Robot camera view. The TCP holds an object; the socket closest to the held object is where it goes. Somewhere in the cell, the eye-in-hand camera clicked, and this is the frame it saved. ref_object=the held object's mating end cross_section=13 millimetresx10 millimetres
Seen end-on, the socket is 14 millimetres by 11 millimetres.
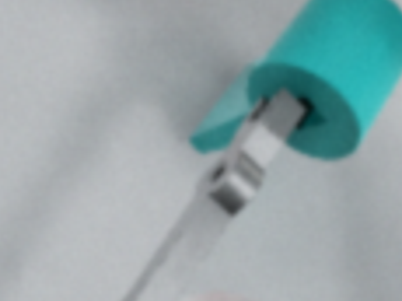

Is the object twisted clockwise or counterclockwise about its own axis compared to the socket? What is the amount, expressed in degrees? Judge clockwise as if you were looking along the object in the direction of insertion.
Hard to tell from this view: probably between 10.0° clockwise and 24.0° counterclockwise. A closer look or another angle would help.

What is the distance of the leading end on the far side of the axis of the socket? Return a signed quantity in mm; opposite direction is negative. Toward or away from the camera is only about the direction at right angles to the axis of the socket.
-2.1

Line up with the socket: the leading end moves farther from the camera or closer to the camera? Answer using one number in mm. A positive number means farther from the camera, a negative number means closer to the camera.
2.1

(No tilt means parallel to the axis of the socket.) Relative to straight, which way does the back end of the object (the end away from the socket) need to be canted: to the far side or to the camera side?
Camera side

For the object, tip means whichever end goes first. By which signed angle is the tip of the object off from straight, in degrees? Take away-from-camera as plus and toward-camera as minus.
-6.0°

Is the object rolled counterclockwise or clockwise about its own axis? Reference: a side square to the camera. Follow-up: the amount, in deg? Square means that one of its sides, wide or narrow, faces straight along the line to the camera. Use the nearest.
Unclear from this view: probably between 31.0° clockwise and 3.0° counterclockwise. I'd look again from closer, or from another side.
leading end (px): x=283, y=102
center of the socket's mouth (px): x=301, y=113
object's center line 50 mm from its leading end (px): x=198, y=228
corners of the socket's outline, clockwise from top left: x=276, y=105, x=305, y=95, x=327, y=122, x=298, y=130
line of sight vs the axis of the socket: 53.4°
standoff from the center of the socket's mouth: 2.1 mm
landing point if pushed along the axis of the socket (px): x=287, y=98
